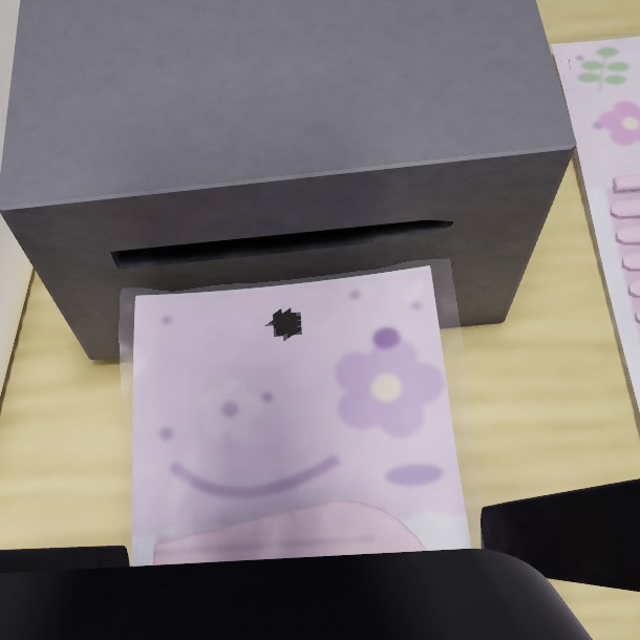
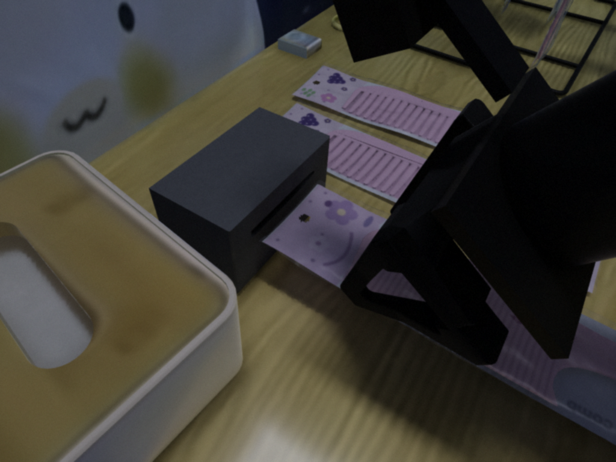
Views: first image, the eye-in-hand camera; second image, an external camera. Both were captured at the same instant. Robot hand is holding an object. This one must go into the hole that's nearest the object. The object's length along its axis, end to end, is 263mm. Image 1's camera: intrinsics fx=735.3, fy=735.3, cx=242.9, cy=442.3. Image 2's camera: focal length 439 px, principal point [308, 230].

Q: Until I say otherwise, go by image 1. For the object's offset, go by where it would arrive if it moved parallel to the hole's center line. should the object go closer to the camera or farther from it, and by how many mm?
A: closer to the camera, 5 mm
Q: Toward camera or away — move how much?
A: 5 mm toward the camera.
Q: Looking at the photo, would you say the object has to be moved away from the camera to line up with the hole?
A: No
